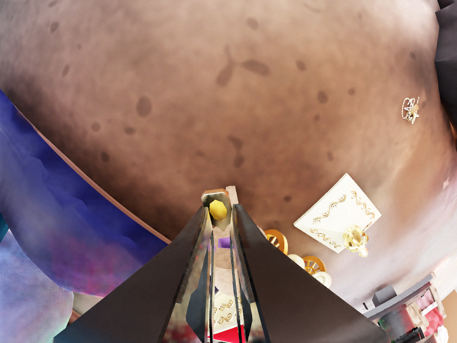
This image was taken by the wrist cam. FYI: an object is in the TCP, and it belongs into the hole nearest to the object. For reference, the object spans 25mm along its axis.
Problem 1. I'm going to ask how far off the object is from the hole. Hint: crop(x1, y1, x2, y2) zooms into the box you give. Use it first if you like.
crop(160, 170, 330, 340)
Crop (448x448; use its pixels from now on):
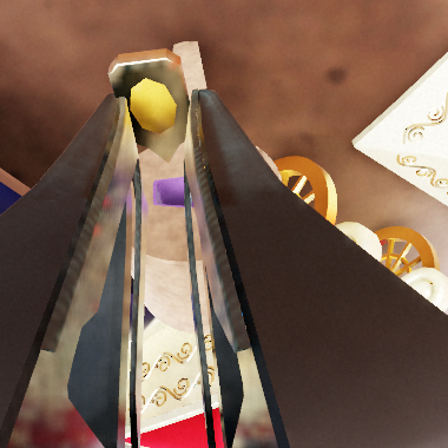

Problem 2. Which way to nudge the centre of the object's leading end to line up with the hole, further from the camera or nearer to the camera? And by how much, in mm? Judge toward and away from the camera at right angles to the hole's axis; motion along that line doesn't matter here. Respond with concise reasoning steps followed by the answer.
Leading end at x=169, y=159, hole at x=193, y=190
Gap along the axis ≈ 23.4 mm
Pushed straight in, it lands at x=187, y=233
Its miss has a component of 40.5 px nearer to the camera
Scale that way ≈ 3.29 px/mm
Offset = 40.5 / 3.29 = 12.3 mm
So: further, 12.3 mm

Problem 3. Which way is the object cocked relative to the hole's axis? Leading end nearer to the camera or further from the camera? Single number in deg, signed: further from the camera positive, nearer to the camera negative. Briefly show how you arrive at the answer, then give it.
Leading end at x=169, y=159
20 mm back along its center line: x=148, y=79
If it were straight, that would be at x=148, y=75
The difference has a component of 4.0 px nearer to the camera
At about 3.38 px/mm, that's 4.0 / 3.38 = 1.2 mm
Its rear end leans asin(1.2 / 20) = 3° that way, so its leading end points further from the camera
So: 3

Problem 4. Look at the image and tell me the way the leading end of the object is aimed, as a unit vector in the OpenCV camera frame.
[0.16, 0.84, 0.51]
